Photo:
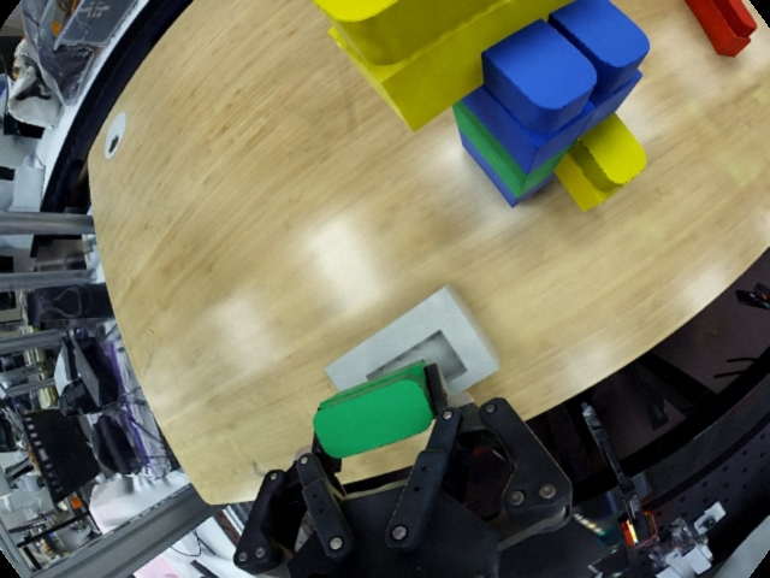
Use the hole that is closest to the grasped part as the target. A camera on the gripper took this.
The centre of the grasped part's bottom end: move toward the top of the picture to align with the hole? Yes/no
yes
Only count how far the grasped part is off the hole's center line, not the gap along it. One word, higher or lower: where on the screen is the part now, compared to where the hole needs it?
lower
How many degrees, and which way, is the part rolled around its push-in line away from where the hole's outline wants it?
10° clockwise.
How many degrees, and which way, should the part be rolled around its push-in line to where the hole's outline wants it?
10° counterclockwise.
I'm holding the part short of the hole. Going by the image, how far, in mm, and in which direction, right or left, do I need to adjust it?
12.7 mm, right
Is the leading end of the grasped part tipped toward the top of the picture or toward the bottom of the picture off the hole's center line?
down
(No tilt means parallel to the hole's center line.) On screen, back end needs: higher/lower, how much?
Lower, 12°
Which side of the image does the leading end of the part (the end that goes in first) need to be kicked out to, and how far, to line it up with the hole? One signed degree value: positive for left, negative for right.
-8°
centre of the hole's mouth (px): (414, 374)
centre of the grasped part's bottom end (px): (389, 397)
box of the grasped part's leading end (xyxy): [338, 358, 442, 432]
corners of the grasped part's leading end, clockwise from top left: (338, 392), (424, 358), (442, 401), (356, 432)
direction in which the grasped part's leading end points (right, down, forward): [0.17, 0.12, 0.98]
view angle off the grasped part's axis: 15°
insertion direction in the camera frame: [0.31, -0.08, 0.95]
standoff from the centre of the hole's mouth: 17.7 mm
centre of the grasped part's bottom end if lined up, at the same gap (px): (408, 383)
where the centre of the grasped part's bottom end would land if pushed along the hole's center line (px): (396, 387)
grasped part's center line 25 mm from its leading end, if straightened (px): (376, 413)
